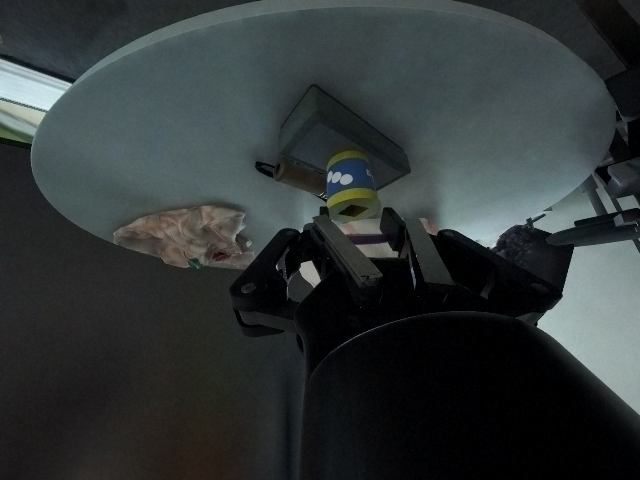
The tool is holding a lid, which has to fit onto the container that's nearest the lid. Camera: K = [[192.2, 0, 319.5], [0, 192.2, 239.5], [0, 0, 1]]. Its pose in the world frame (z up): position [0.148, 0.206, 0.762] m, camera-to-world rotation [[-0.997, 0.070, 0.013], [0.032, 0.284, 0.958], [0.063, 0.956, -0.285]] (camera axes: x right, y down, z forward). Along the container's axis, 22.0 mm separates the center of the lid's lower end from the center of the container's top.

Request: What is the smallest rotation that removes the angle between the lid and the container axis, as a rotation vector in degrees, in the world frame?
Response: [19, -2, 0]

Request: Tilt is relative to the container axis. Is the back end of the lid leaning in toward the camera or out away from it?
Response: away

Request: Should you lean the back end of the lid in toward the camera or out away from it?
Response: toward

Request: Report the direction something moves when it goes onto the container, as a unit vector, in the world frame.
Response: [0.00, 0.00, -1.00]

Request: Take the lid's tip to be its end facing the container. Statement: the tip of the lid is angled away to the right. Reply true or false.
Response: true

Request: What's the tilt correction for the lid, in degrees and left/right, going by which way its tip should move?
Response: 5° left
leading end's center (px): (356, 234)
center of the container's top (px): (353, 211)
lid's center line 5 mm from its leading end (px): (356, 241)
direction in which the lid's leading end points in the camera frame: [-0.04, -1.00, -0.05]
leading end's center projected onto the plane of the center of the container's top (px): (353, 210)
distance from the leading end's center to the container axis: 1.6 mm
